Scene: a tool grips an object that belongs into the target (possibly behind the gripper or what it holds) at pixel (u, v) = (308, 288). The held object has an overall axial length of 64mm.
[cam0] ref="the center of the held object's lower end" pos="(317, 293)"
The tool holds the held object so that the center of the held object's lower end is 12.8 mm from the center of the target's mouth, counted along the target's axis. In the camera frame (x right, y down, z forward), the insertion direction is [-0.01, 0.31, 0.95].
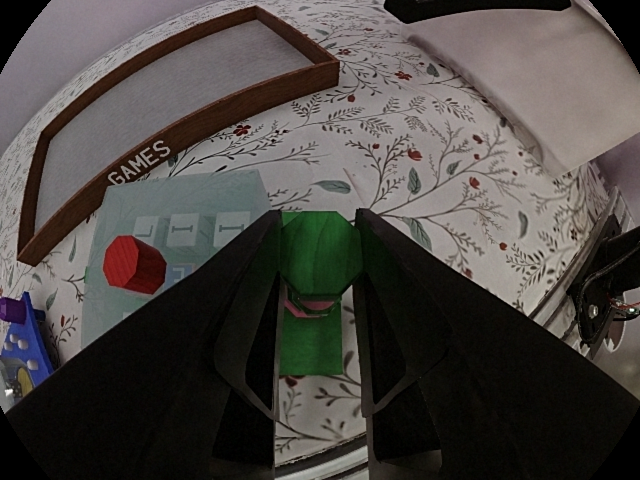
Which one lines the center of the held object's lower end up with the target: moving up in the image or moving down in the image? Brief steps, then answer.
Bottom at (317, 293), target at (308, 288)
Gap along the axis ≈ 12.8 mm
Pushed straight in, it lands at (317, 296)
Its miss has a component of 8.1 px down in the image
Scale that way ≈ 1.84 px/mm
Offset = 8.1 / 1.84 = 4.4 mm
Answer: up
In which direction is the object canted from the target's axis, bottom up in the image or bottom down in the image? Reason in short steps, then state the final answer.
Bottom at (317, 293)
50 mm back along its center line: (318, 265)
If it were straight, that would be at (317, 275)
The difference has a component of 10.4 px up in the image
At about 3.37 px/mm, that's 10.4 / 3.37 = 3.1 mm
Its rear end leans asin(3.1 / 50) = 4° that way, so its bottom points down in the image
Answer: down
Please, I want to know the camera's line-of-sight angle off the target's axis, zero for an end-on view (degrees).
7°
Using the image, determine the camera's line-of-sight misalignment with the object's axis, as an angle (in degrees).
9°
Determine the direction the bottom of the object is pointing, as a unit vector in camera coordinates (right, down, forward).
[-0.02, 0.37, 0.93]
